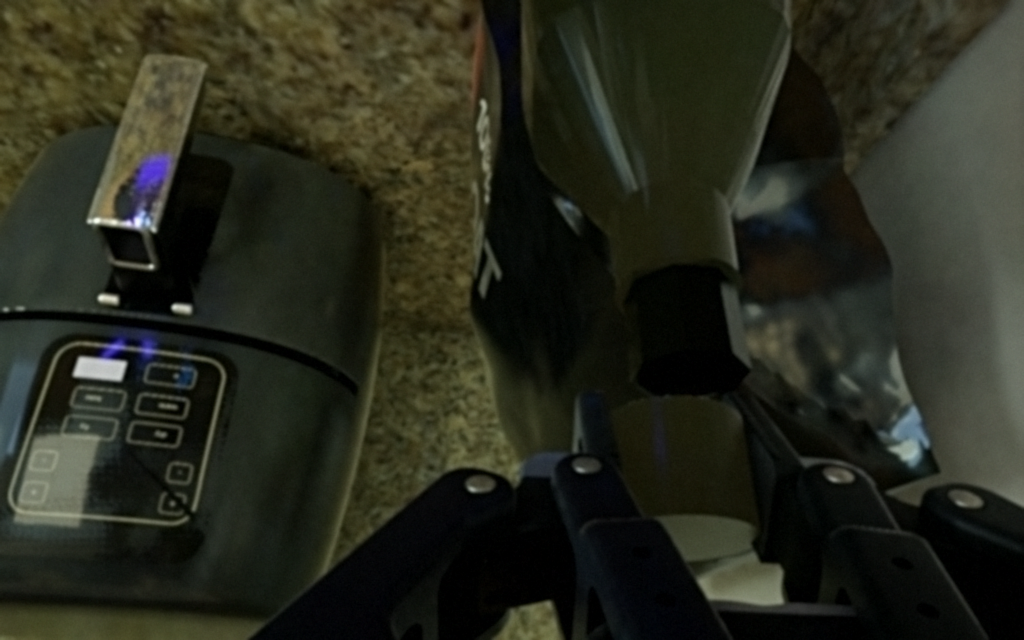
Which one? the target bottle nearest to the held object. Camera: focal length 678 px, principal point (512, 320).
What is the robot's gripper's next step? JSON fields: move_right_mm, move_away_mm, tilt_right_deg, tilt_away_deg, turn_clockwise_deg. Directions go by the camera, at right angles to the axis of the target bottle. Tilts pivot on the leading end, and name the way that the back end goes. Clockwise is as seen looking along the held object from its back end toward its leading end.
{"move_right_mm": 6.1, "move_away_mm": -5.2, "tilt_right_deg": 1, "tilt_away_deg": 3, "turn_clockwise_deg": 0}
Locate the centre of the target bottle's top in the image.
(690, 377)
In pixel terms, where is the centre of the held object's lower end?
(668, 426)
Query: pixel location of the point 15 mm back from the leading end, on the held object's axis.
(675, 490)
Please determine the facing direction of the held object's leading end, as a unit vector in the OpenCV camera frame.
[0.04, -0.83, 0.56]
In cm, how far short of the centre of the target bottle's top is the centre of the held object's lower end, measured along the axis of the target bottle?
0.9 cm
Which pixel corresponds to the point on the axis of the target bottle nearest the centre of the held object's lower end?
(695, 415)
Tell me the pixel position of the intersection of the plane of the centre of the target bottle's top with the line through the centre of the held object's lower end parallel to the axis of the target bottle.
(664, 389)
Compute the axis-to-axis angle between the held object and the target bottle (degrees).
3°
